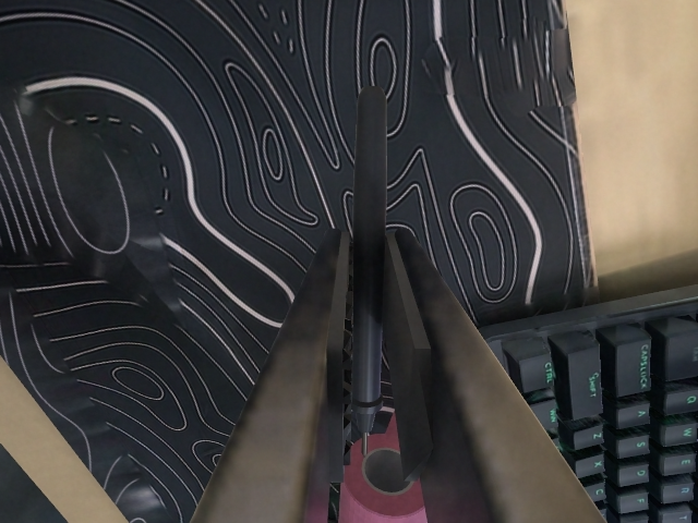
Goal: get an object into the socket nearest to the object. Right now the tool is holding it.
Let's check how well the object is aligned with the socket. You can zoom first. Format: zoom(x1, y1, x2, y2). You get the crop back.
zoom(250, 263, 510, 523)
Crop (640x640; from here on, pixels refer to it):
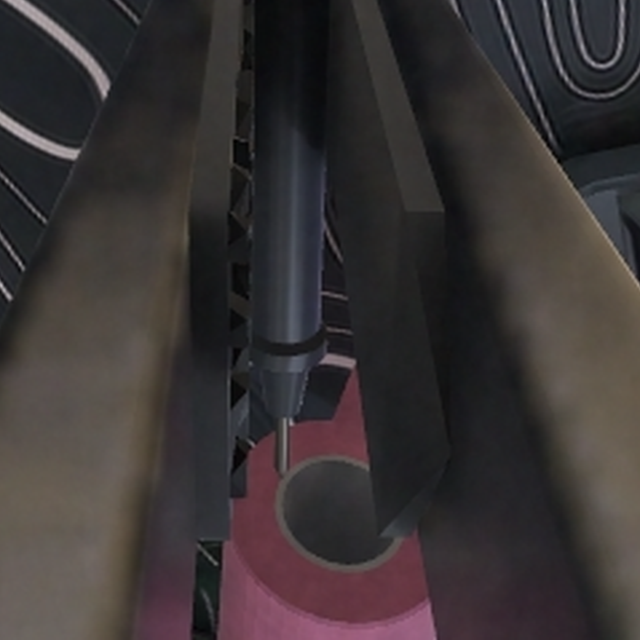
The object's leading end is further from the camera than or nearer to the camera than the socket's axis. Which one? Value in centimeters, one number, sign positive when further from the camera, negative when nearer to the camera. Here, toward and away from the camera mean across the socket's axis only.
-0.9
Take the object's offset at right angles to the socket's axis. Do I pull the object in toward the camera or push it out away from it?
Push it out away from the camera, 9 mm.
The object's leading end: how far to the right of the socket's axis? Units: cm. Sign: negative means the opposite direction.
-0.8
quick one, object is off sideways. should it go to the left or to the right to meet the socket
to the right
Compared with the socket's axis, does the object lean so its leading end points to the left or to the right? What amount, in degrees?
3.8° right
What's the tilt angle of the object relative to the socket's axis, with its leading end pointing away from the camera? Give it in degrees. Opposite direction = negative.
-6.7
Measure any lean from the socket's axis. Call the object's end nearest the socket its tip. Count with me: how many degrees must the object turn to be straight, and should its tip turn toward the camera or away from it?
6.7 degrees, away from the camera.
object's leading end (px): (281, 480)
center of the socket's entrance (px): (340, 509)
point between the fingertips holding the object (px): (288, 30)
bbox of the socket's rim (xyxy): [282, 460, 398, 564]
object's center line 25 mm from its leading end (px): (285, 290)
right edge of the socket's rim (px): (398, 520)
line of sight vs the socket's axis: 40.7°
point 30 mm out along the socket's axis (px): (362, 325)
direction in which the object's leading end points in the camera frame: [-0.01, 0.98, 0.21]
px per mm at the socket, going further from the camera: 6.6
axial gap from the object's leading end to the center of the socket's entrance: 1.3 cm
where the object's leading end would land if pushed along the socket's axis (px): (274, 561)
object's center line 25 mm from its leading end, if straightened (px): (297, 308)
